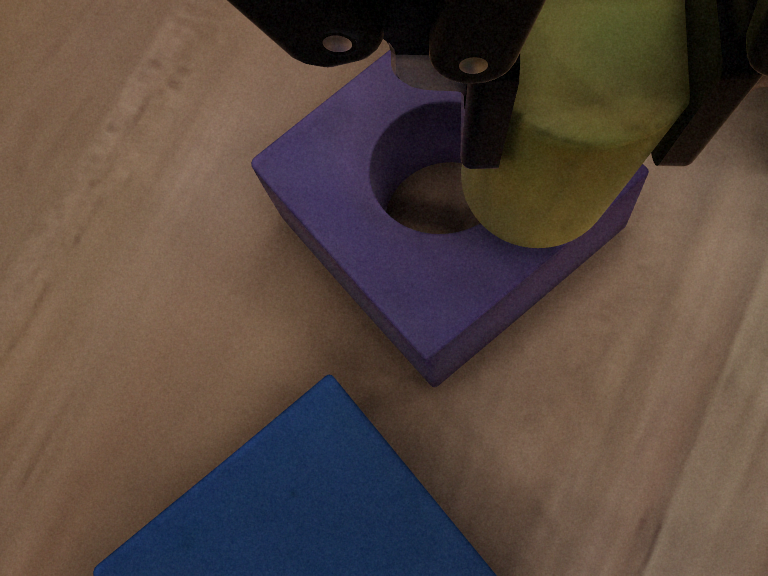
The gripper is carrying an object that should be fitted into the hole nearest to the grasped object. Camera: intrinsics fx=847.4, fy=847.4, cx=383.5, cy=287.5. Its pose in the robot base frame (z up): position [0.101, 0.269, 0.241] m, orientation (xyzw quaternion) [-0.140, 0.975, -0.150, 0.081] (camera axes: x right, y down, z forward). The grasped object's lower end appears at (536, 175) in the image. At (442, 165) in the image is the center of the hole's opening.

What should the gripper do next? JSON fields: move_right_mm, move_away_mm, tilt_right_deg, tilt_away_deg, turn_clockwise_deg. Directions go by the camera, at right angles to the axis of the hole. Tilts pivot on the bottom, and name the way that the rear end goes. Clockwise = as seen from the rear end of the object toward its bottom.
{"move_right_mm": -24.3, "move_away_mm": 5.6, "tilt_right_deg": -4, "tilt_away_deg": 8, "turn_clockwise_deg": 0}
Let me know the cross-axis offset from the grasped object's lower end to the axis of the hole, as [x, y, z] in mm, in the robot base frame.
[24.9, 0.9, 0.0]
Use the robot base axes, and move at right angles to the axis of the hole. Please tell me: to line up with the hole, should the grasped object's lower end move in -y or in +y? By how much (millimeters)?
+y, 1 mm
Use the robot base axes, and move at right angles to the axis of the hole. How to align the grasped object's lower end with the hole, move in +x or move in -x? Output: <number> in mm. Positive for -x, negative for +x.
-25
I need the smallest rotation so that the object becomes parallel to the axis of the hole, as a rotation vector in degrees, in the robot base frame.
[7, 6, 0]
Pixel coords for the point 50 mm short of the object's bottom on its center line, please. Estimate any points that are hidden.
(570, 97)
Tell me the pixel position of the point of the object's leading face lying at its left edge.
(460, 174)
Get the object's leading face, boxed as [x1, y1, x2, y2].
[461, 104, 612, 248]
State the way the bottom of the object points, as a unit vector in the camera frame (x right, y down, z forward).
[0.05, 0.17, 0.98]
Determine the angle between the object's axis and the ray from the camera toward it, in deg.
19 degrees
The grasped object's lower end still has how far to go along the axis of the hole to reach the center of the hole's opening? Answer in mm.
5 mm
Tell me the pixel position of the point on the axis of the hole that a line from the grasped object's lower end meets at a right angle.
(441, 157)
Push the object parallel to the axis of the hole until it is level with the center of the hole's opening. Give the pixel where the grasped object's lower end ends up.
(535, 183)
